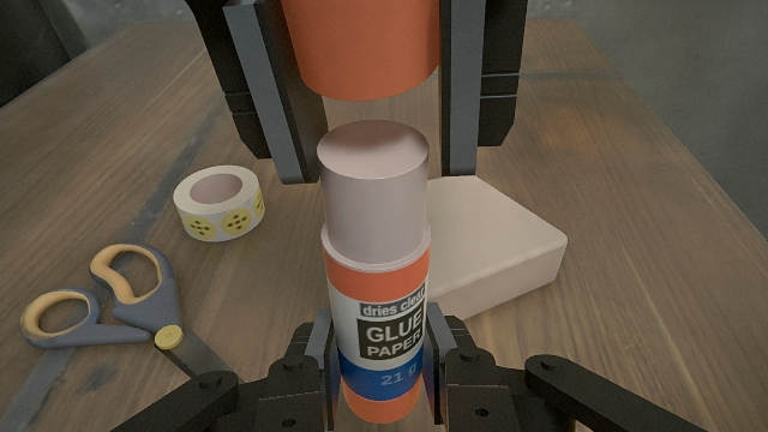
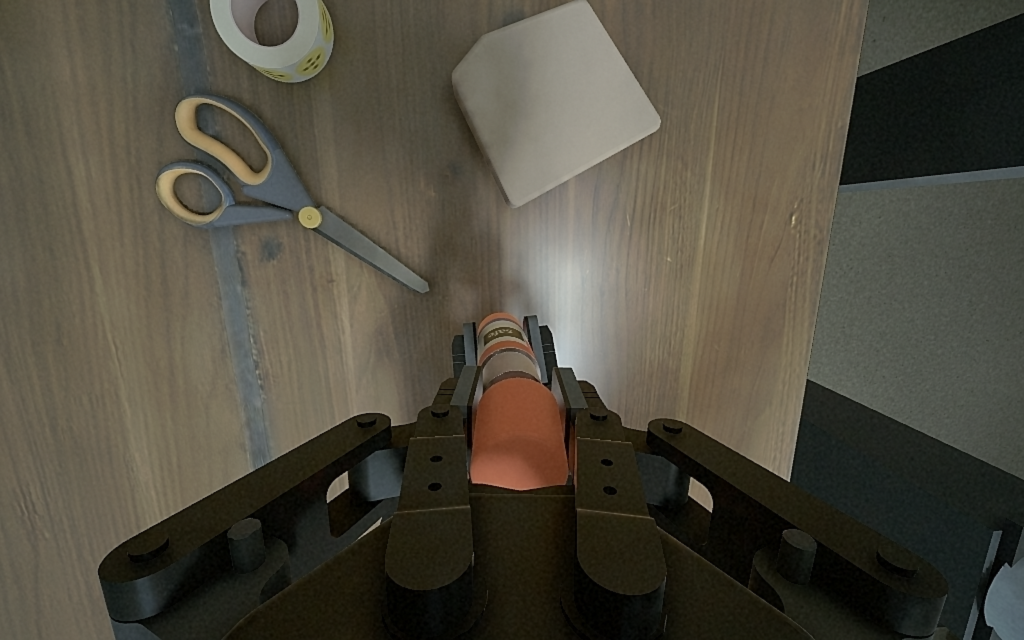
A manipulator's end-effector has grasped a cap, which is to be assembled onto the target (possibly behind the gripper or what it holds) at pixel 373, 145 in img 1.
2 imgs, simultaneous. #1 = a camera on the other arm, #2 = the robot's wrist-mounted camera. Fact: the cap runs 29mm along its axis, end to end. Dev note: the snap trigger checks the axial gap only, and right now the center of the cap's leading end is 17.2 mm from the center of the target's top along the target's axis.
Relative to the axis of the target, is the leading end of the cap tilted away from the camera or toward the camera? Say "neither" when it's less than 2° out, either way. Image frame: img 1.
away
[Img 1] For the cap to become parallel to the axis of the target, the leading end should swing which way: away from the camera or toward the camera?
toward
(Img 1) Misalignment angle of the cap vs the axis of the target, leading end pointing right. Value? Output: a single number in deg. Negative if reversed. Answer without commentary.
5
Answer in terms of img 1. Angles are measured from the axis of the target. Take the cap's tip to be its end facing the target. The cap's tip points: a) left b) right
b
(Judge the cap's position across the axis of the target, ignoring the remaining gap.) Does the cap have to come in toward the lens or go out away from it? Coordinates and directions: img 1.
in
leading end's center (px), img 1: (369, 60)
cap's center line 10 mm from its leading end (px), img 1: (362, 8)
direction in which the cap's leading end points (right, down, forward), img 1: [0.10, 0.65, 0.75]
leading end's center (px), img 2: (517, 413)
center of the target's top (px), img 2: (514, 400)
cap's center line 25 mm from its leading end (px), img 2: (519, 465)
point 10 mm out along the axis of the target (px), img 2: (516, 412)
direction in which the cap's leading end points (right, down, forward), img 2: [0.00, -0.37, 0.93]
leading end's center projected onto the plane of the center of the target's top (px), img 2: (513, 393)
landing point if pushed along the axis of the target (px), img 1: (372, 138)
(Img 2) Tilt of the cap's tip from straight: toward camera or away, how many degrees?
Toward, 8°
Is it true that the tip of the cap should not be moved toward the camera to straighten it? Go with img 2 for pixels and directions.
Yes
